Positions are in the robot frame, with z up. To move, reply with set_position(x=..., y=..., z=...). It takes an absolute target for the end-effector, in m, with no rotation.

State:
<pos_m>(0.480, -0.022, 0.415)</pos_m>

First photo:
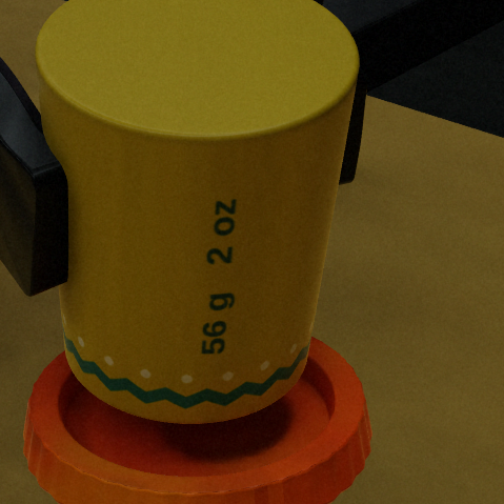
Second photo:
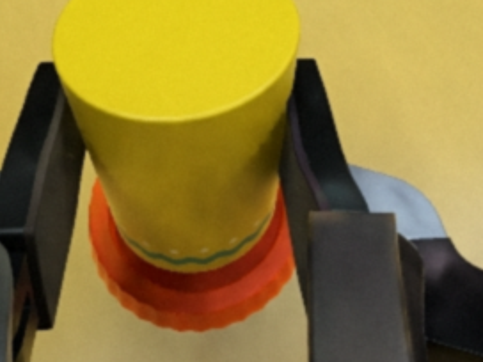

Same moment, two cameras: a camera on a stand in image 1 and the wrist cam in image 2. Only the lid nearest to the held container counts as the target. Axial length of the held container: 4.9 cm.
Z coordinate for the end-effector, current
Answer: 0.415 m
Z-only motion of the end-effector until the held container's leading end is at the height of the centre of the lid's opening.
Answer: set_position(x=0.480, y=-0.022, z=0.408)
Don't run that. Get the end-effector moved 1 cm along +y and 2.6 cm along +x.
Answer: set_position(x=0.506, y=-0.012, z=0.415)
